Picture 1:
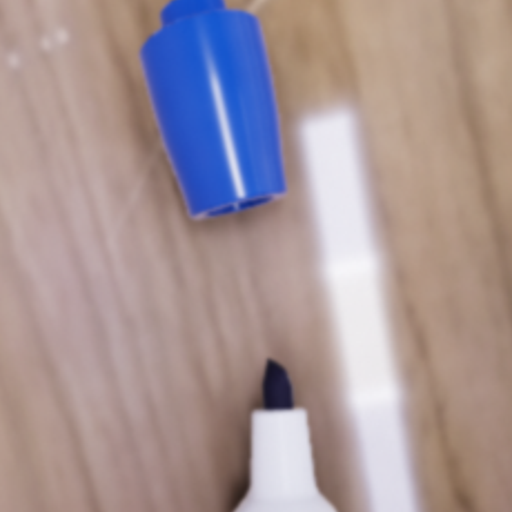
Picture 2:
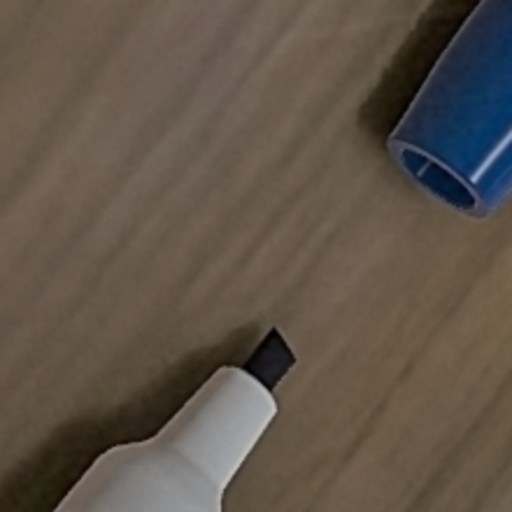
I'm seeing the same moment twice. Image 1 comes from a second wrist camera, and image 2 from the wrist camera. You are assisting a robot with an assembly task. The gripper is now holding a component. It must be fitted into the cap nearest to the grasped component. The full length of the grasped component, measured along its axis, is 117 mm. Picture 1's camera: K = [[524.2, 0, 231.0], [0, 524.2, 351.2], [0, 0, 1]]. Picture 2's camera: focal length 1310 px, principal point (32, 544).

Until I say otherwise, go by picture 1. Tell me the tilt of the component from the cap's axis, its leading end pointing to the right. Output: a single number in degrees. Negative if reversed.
10

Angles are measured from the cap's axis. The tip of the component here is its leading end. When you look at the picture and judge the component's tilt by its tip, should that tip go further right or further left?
The tip should go further left.

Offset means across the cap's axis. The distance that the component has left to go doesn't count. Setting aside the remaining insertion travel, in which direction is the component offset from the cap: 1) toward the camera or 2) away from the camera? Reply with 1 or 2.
2

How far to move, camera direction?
4.4 mm toward the camera.

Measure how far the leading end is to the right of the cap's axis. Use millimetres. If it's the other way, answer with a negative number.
-0.3

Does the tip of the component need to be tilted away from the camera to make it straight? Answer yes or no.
no

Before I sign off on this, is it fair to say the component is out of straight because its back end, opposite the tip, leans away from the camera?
No
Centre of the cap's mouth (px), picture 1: (238, 206)
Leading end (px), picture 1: (272, 357)
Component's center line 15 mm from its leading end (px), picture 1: (277, 447)
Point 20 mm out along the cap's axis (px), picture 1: (269, 334)
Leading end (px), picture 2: (284, 332)
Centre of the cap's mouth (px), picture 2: (437, 179)
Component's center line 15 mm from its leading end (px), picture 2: (211, 423)
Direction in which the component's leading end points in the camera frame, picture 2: [0.62, -0.77, 0.15]
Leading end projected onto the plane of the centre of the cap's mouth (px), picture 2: (413, 170)
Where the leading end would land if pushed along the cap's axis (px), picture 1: (237, 210)
